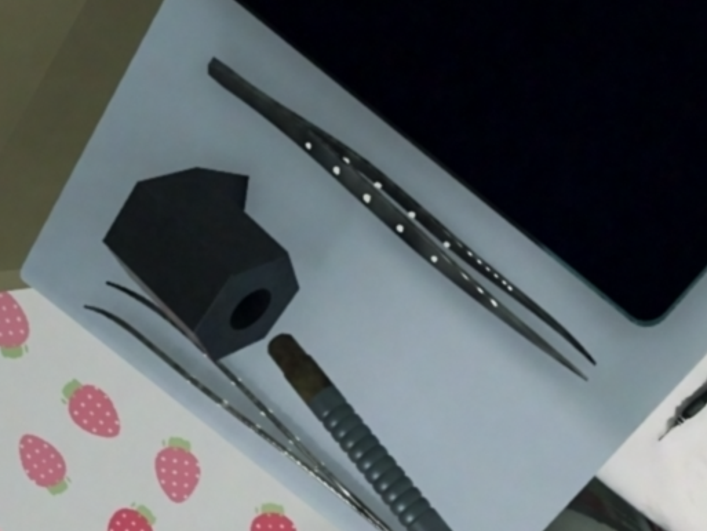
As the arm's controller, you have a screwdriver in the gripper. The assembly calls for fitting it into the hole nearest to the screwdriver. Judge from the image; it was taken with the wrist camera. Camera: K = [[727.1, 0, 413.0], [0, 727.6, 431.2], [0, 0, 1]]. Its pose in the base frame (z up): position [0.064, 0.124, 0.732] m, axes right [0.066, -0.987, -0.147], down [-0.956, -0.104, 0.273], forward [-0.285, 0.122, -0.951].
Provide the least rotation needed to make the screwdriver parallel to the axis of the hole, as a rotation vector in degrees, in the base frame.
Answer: [1, 2, 7]
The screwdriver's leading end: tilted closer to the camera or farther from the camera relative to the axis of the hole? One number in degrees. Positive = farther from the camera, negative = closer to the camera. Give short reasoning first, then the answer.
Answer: If it were straight, the screwdriver would be seen about 65° from end-on
It's seen about 68° from end-on
Its tail end leans 68 - 65 = 3° farther from the camera, so its leading end points closer to the camera
Answer: -3
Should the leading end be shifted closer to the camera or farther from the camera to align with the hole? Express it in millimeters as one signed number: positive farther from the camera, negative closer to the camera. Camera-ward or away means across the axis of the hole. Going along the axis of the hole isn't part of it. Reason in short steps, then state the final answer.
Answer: Leading end at [276, 340], hole at [250, 309]
Gap along the axis ≈ 13.9 mm
Pushed straight in, it lands at [239, 303]
Its miss has a component of 12.4 px closer to the camera
Scale that way ≈ 1.98 px/mm
Offset = 12.4 / 1.98 = 6.3 mm
Answer: 6.3
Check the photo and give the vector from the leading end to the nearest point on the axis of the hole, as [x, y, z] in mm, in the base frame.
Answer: [-2.1, -0.8, -6.0]
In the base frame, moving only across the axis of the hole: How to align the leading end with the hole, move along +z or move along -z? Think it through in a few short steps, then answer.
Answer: Move down in the image ≈ -1.0 mm, along [-0.72, 0.61, 0.33]
Move farther from the camera ≈ 6.3 mm, along [-0.44, -0.03, -0.90]
z: -1.0 × 0.33 + 6.3 × -0.9 = -6.0 mm
Answer: -z
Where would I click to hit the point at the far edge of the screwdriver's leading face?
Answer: [280, 344]
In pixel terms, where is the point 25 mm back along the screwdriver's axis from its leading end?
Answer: [339, 419]
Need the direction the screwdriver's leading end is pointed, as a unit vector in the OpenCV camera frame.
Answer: [-0.63, -0.76, 0.16]
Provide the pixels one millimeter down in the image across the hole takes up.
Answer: 3.9
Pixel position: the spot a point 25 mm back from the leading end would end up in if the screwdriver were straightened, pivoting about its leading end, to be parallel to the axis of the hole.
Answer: [347, 409]
